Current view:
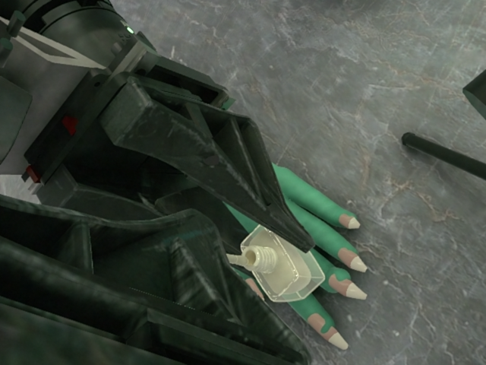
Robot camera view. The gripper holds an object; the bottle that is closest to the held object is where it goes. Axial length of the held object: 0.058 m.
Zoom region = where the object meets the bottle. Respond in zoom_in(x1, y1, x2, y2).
zoom_in(180, 220, 280, 320)
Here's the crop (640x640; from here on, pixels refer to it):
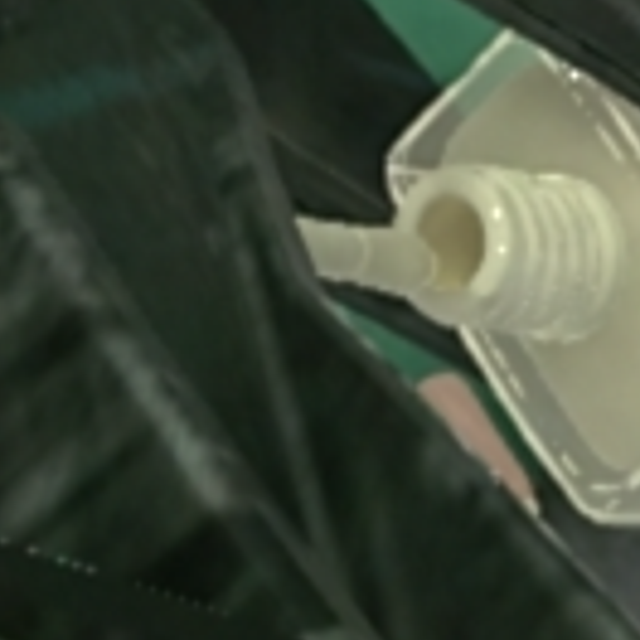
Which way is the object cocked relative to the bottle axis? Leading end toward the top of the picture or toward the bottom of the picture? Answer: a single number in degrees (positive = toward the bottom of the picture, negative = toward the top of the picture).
-1
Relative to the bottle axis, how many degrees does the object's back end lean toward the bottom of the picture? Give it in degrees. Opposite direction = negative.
1
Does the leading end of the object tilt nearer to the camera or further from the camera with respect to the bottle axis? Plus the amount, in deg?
1° further
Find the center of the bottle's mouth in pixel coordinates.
(447, 241)
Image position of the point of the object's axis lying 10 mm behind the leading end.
(345, 252)
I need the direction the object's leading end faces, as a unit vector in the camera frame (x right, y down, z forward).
[0.57, 0.23, 0.79]
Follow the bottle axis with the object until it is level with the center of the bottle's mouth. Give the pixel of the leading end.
(438, 268)
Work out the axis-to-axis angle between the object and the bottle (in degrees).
2
